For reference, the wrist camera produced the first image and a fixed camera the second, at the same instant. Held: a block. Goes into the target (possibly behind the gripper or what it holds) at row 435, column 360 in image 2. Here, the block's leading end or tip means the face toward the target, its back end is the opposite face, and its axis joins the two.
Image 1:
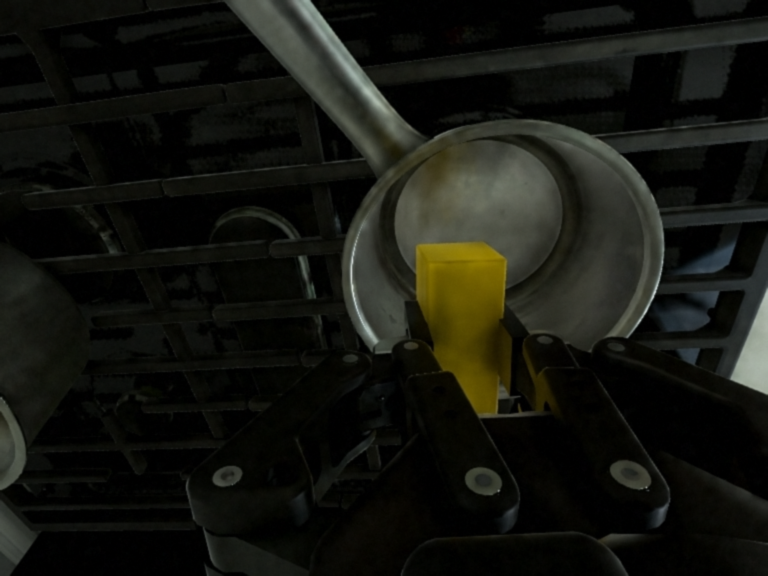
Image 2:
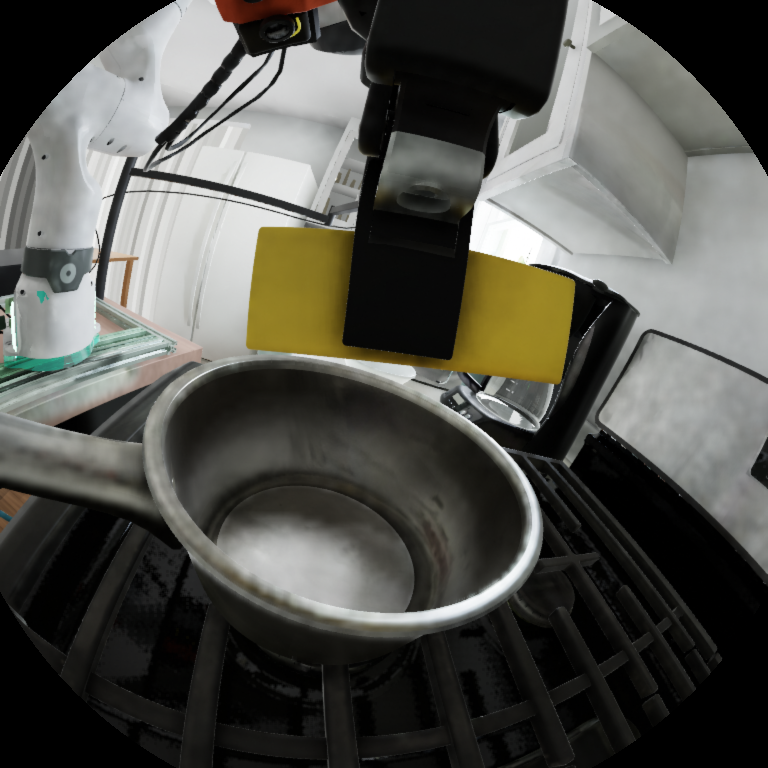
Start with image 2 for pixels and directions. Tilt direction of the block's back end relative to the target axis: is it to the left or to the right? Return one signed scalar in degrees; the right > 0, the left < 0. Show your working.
Leading end at (409, 359)
10 mm back along its center line: (414, 320)
If it were straight, that would be at (423, 323)
The difference has a component of 9.6 px to the left
At about 3.94 px/mm, that's 9.6 / 3.94 = 2.4 mm
Its back end leans asin(2.4 / 10) = 14° that way, so its leading end points to the right
Final answer: -14
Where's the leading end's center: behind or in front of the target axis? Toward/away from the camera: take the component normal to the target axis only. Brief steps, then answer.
Image 2: leading end at (409, 359), target at (360, 435)
Image 1: leading end at (448, 332), target at (495, 283)
Let g be the gap along the axis, d the offset away from image 2's camera, and s the offset to the right in image 2
s ≈ 5.2 mm
In image 2 it looks 22.6 mm out along the axis: 0.88 g + 0.48 d - 0.01 s = 22.6
In image 1 it looks -24.3 mm across the axis (right is positive): 0.86 d - 0.51 s = -24.3
Solving: g = 39.5 mm, d = -25.2 mm
Final answer: In front
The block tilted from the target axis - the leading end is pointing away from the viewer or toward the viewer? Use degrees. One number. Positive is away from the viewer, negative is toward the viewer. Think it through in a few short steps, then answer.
If it were straight, the block would be seen about 78° from end-on
It's seen about 83° from end-on
Its back end leans 83 - 78 = 5° away from the viewer, so its leading end points toward the viewer
Final answer: -5
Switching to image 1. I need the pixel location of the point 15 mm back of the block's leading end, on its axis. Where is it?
(456, 348)
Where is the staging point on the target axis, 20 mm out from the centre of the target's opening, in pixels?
(502, 305)
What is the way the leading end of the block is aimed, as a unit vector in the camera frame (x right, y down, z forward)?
[-0.06, -0.31, 0.95]
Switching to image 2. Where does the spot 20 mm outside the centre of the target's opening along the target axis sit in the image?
(378, 389)
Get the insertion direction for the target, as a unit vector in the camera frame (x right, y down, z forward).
[-0.35, 0.89, 0.31]
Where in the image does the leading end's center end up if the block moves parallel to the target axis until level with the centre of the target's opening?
(360, 476)
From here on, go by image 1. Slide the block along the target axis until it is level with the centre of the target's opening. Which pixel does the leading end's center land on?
(443, 284)
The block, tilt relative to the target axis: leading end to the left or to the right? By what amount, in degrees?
10° left
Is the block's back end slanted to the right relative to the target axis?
Yes
